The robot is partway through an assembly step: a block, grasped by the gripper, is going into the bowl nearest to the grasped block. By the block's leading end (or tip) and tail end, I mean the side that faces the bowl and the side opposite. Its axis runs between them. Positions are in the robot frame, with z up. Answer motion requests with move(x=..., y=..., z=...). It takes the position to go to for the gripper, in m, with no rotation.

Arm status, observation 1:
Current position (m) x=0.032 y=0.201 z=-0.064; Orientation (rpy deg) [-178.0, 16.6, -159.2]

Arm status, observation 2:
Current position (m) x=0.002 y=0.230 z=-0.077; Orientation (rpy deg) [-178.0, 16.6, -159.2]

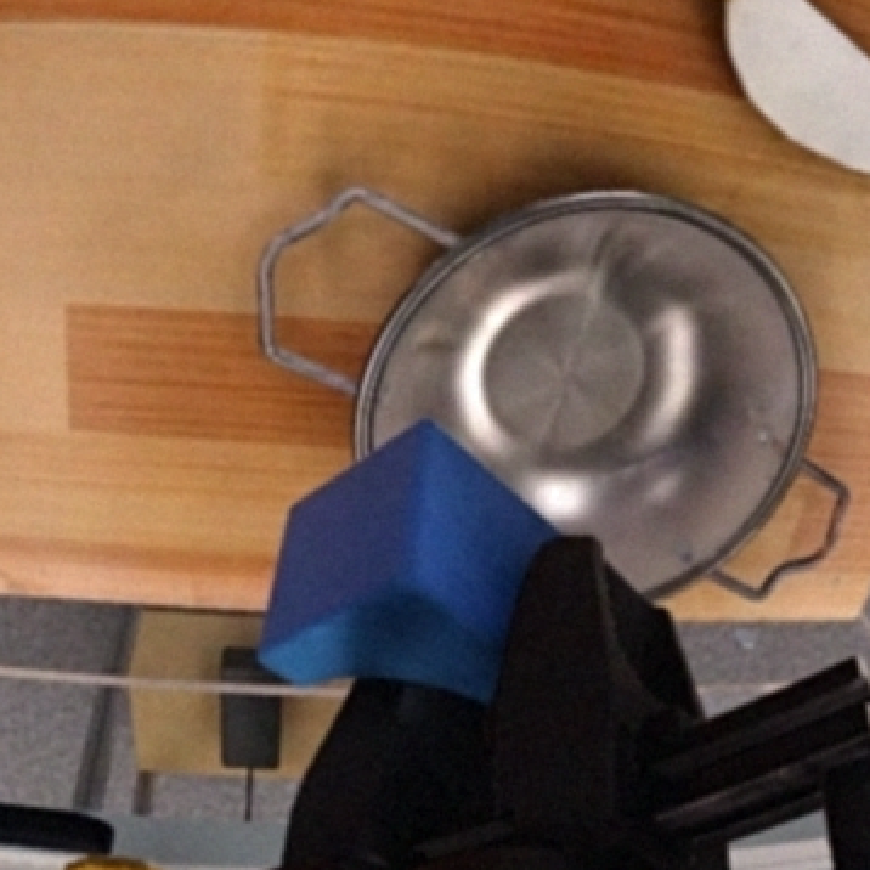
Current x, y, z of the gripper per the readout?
x=0.002 y=0.230 z=-0.077
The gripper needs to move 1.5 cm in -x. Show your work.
Now at x=0.002 y=0.230 z=-0.077
Move by x=-0.015 y=0.000 z=0.000
x: 0.002 - 0.015 = -0.013
y: 0.230 + 0.000 = 0.230
z: -0.077 + 0.000 = -0.077
=> move(x=-0.013, y=0.230, z=-0.077)
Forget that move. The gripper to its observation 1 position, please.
move(x=0.032, y=0.201, z=-0.064)
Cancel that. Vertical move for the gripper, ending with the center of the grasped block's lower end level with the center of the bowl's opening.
move(x=0.002, y=0.230, z=-0.114)
